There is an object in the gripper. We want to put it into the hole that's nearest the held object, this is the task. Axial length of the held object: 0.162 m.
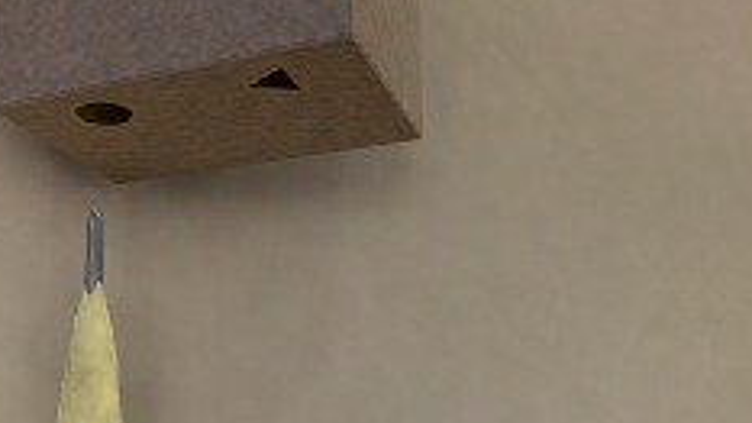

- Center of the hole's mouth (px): (103, 114)
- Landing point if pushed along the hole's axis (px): (101, 88)
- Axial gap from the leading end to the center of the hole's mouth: 15 mm
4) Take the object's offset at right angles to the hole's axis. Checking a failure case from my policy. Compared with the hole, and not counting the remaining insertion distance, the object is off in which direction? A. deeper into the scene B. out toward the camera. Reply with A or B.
B
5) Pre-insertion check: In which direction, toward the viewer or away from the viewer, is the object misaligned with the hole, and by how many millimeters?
Toward the viewer, 8 mm
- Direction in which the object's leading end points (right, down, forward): [0.02, -0.98, 0.18]
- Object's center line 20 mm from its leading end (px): (90, 380)
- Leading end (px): (96, 209)
